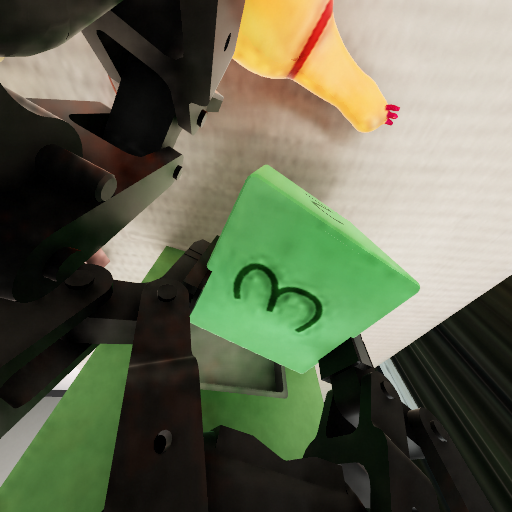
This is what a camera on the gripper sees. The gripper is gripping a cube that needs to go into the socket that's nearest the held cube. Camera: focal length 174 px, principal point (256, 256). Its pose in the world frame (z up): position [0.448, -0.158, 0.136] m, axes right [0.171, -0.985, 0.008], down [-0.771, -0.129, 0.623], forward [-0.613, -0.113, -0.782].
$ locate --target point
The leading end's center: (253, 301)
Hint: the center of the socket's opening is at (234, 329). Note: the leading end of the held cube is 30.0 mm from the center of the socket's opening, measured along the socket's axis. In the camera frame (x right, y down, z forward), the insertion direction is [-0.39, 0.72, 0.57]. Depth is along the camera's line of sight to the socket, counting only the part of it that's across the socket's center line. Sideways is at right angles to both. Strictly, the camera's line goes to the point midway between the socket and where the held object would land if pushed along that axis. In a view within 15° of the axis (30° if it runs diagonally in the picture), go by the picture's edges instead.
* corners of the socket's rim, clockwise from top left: (197, 281), (274, 301), (284, 392), (164, 378)
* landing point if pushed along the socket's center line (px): (238, 323)
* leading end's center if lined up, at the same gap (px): (249, 307)
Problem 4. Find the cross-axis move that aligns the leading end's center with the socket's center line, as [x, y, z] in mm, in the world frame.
[0.7, 2.8, 4.9]
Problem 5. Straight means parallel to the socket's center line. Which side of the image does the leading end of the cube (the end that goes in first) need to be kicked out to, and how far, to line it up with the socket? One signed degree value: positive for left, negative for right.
-5°
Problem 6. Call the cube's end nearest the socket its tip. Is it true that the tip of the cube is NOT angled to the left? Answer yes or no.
no
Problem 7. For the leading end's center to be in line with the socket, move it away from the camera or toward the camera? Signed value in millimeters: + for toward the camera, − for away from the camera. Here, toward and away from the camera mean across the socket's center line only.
6
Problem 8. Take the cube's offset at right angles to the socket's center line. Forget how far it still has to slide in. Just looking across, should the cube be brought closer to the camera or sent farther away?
closer
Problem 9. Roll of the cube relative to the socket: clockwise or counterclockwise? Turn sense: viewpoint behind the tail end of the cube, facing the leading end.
clockwise
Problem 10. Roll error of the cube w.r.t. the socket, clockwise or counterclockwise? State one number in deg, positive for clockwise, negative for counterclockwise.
10
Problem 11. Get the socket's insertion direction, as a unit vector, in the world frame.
[-0.97, 0.23, 0.00]
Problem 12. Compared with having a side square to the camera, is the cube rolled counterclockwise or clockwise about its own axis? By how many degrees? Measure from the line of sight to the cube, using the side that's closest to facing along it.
counterclockwise, 22°
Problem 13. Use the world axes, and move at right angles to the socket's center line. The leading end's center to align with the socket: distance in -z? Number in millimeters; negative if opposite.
-5
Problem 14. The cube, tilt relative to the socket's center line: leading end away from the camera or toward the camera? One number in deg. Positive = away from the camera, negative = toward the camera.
-7
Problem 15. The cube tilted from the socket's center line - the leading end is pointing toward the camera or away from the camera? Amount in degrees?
toward, 7°
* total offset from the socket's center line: 6 mm
